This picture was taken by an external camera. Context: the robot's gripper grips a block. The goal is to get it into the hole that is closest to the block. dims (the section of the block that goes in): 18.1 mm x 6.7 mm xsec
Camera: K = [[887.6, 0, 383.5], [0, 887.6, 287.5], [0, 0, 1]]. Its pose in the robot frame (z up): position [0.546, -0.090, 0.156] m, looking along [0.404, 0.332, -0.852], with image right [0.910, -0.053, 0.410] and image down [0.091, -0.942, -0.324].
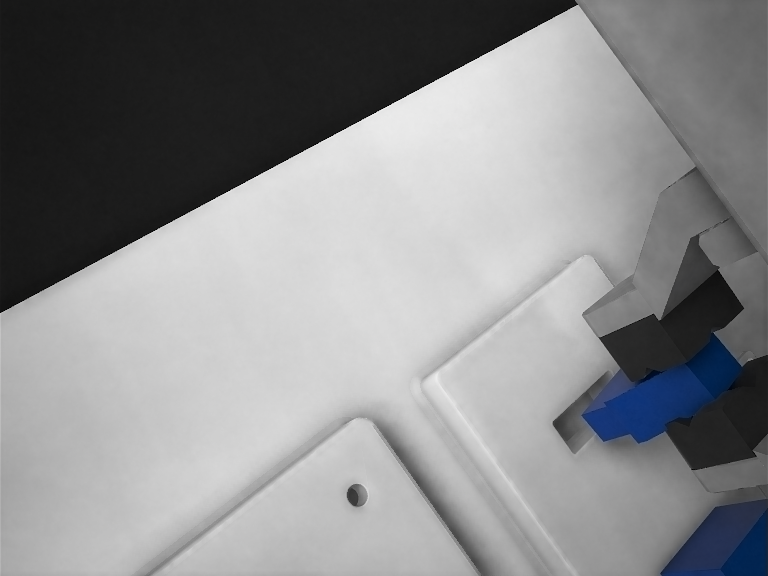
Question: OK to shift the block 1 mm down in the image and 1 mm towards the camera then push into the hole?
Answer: Not yet. Twist the block 5° clockwise, as seen from its back end. Then make that move, and guide it straight in.
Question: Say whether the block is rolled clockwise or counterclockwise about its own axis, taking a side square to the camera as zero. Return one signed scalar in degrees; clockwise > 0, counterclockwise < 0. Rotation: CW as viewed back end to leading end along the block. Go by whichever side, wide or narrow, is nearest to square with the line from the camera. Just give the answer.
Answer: -24
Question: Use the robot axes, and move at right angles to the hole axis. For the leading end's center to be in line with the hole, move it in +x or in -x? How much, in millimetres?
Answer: 1 mm -x
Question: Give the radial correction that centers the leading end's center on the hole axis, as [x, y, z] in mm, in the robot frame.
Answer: [-1.2, -1.1, 0.0]
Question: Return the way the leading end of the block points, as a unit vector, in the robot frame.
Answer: [0.01, -0.01, -1.00]
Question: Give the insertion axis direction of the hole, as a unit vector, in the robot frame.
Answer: [0.00, 0.00, -1.00]
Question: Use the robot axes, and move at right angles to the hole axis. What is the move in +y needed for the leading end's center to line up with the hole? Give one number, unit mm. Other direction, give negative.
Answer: -1
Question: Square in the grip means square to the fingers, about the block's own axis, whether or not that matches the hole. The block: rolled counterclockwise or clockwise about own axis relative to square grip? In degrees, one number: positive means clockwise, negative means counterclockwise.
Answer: -6
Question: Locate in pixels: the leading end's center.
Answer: (617, 398)
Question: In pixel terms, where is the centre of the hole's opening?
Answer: (592, 410)
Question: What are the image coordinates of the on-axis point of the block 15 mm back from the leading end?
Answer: (669, 380)
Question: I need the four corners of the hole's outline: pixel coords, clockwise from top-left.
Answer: (551, 422), (609, 369), (631, 399), (574, 455)
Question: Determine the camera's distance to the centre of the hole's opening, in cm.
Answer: 18.3 cm
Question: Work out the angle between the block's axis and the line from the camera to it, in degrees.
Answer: 41
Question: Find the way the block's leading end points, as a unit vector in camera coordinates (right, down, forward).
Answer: [-0.41, 0.33, 0.85]
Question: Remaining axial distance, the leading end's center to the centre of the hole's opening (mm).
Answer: 6 mm
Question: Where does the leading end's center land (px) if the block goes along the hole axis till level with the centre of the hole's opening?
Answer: (596, 405)
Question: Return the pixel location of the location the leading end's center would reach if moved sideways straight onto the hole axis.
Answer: (612, 404)
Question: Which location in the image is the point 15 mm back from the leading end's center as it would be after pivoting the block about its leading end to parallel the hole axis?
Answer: (670, 380)
